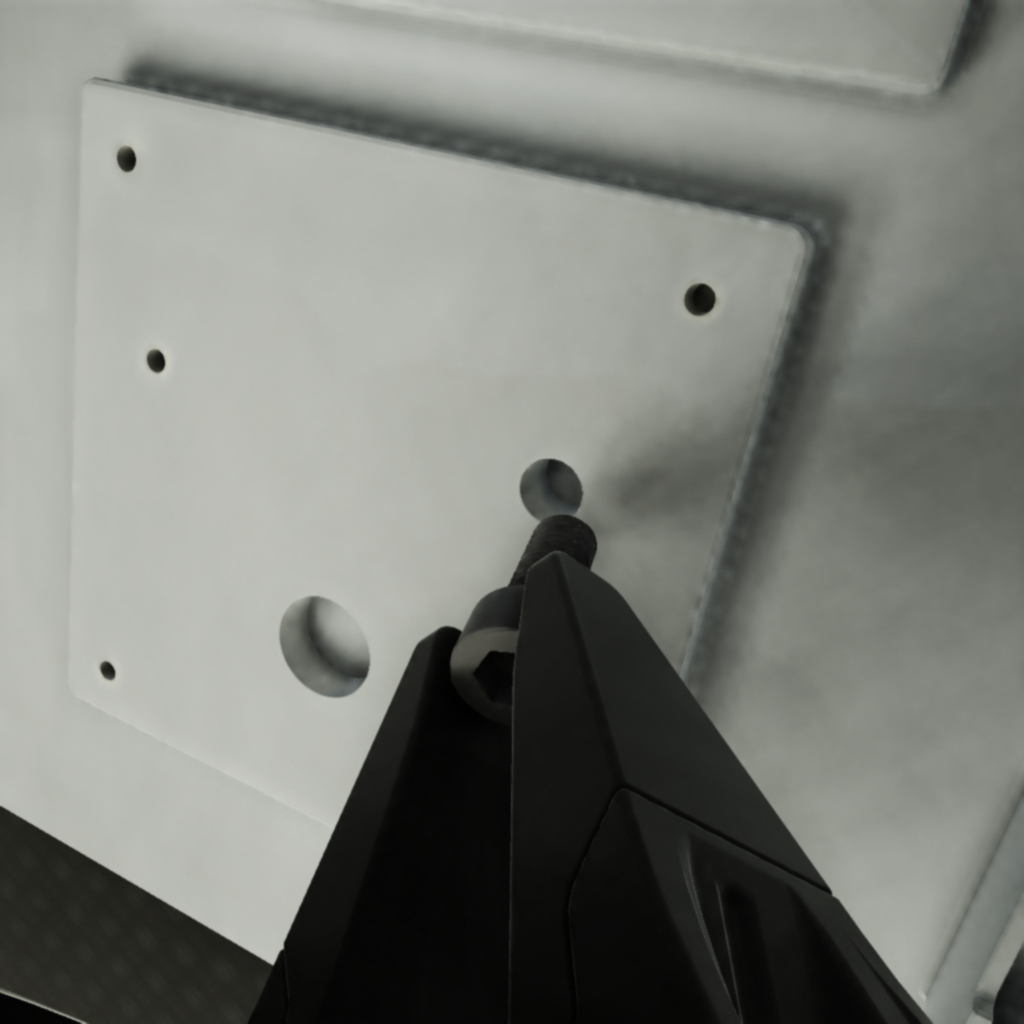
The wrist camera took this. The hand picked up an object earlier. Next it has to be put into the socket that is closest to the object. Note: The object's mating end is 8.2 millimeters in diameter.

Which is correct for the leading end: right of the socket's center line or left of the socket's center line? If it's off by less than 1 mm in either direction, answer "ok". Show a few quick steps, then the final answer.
Leading end at (565, 541), socket at (550, 491)
Gap along the axis ≈ 7.3 mm
Pushed straight in, it lands at (584, 526)
Its miss has a component of 35.0 px right
Scale that way ≈ 7.02 px/mm
Offset = 35.0 / 7.02 = 5.0 mm
Final answer: right
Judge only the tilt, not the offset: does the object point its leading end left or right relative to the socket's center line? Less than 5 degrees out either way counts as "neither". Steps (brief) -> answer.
Leading end at (565, 541)
20 mm back along its center line: (528, 633)
If it were straight, that would be at (498, 593)
The difference has a component of 27.6 px right
At about 8.55 px/mm, that's 27.6 / 8.55 = 3.2 mm
Its rear end leans asin(3.2 / 20) = 9° that way, so its leading end points left
Final answer: left
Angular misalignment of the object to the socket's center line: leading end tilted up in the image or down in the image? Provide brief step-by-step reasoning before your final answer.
Leading end at (565, 541)
20 mm back along its center line: (528, 633)
If it were straight, that would be at (498, 593)
The difference has a component of 37.6 px down in the image
At about 8.59 px/mm, that's 37.6 / 8.59 = 4.4 mm
Its rear end leans asin(4.4 / 20) = 13° that way, so its leading end points up in the image
Final answer: up
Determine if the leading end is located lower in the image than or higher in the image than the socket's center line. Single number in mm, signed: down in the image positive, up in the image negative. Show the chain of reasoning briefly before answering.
Leading end at (565, 541), socket at (550, 491)
Gap along the axis ≈ 7.3 mm
Pushed straight in, it lands at (584, 526)
Its miss has a component of 30.1 px down in the image
Scale that way ≈ 7.17 px/mm
Offset = 30.1 / 7.17 = 4.2 mm
Final answer: 4.2
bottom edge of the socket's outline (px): (550, 523)
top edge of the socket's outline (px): (550, 459)
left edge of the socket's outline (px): (520, 488)
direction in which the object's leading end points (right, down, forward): [0.25, -0.47, 0.84]
